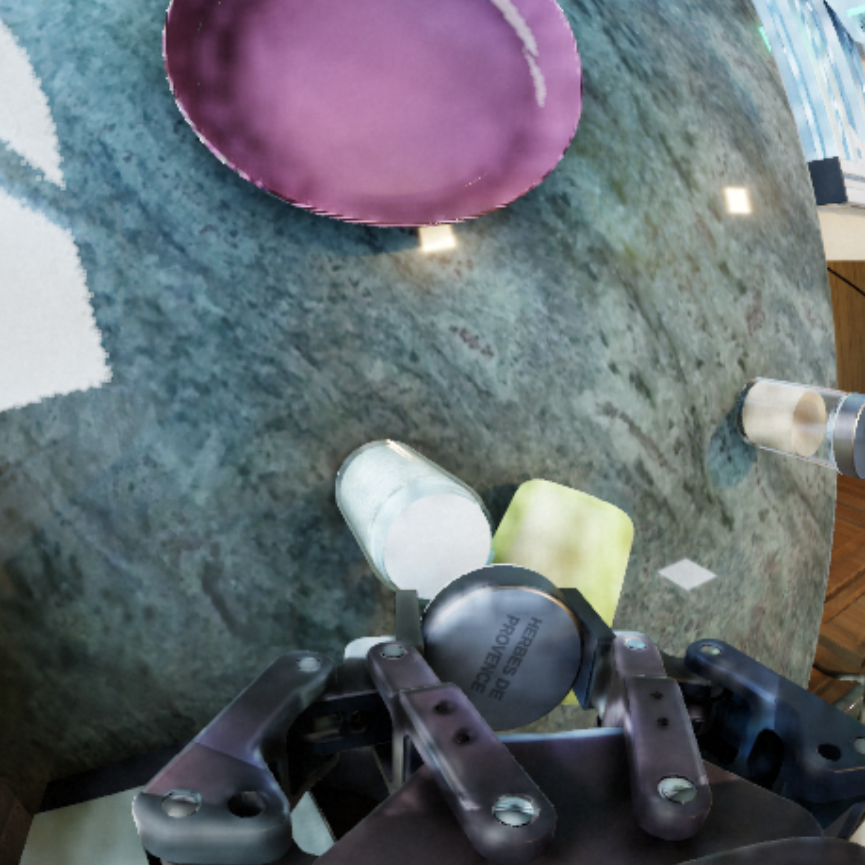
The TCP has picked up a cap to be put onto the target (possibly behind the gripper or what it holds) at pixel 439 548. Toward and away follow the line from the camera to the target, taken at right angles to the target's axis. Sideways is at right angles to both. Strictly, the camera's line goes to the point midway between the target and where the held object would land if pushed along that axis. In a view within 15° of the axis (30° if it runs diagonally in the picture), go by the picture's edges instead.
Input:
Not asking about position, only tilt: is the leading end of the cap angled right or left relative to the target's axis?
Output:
right
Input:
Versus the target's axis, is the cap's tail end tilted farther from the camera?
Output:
no
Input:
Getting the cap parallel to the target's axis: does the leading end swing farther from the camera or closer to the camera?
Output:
closer
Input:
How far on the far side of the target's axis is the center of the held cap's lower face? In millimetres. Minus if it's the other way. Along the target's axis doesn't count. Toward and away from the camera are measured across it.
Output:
15.4
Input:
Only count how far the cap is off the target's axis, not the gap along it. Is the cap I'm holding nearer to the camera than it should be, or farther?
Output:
It's farther than it should be.
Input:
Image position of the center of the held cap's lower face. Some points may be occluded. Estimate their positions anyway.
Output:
(495, 638)
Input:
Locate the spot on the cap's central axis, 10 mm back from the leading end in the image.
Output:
(501, 655)
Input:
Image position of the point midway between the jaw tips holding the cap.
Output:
(485, 616)
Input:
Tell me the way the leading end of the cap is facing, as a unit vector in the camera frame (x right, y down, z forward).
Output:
[0.05, -0.27, 0.96]
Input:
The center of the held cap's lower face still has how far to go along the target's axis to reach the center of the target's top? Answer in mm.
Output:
33.8 mm
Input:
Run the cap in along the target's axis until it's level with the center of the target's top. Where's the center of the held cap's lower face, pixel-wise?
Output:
(454, 590)
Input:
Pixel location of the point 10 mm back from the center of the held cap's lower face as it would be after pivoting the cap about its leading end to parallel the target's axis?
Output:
(510, 656)
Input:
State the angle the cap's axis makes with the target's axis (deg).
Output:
15°
